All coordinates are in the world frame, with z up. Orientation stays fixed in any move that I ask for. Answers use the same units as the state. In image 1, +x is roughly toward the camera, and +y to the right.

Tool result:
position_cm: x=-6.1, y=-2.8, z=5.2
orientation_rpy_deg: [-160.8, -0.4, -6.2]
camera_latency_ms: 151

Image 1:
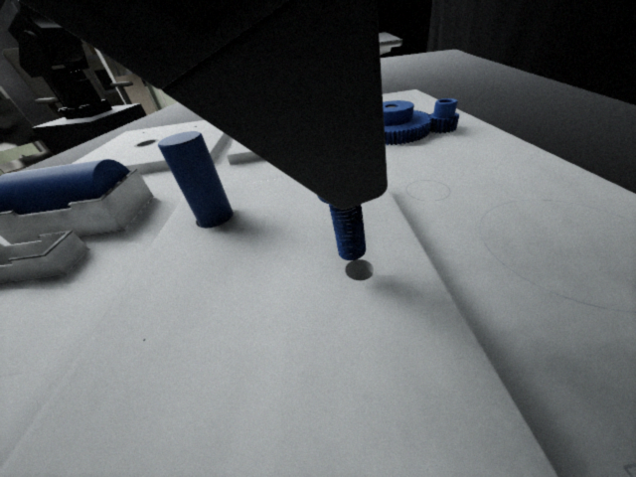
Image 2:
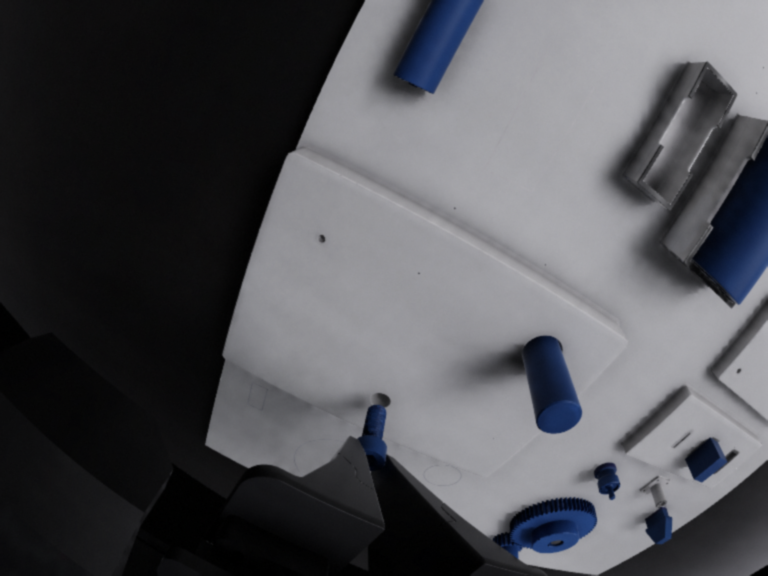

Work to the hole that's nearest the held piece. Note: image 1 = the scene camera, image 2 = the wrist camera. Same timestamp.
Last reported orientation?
[-160.8, -0.4, -6.2]
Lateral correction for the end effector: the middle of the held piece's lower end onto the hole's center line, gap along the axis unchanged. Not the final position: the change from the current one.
x=-0.1, y=0.2, z=0.0
